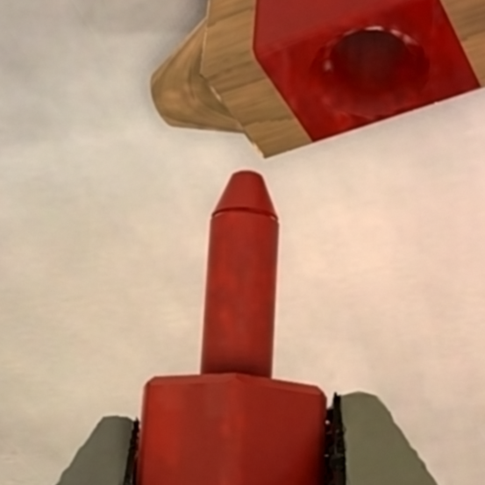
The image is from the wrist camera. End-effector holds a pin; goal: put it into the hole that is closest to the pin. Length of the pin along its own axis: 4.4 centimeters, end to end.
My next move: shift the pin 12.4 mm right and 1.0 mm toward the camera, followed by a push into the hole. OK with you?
Not yet. Swing the pin's tail end 20 degrees toward the camera, pivoting on its leading end. Then make that move, and slide it straight in.
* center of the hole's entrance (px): (369, 73)
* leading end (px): (247, 174)
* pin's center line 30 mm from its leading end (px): (230, 472)
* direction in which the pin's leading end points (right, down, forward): [0.06, -0.97, 0.25]
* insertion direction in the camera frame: [0.07, -0.83, 0.56]
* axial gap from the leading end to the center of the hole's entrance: 13.7 mm
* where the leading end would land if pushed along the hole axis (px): (254, 79)
